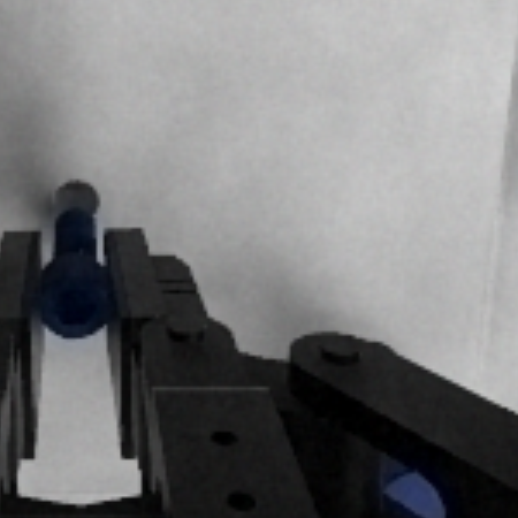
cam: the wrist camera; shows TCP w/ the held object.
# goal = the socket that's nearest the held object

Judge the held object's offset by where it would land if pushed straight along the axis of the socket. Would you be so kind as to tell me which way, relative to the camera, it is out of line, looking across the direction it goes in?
Away from the camera
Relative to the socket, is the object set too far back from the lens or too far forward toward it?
Too far back from the lens, 4.3 mm.
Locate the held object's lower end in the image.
(75, 225)
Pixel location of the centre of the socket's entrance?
(75, 201)
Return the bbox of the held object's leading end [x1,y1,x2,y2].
[54, 207, 96, 243]
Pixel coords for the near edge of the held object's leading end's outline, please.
(75, 207)
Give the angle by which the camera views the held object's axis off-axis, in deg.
30
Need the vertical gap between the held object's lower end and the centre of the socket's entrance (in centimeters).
0.20
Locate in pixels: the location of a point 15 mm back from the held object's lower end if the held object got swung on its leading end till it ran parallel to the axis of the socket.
(74, 264)
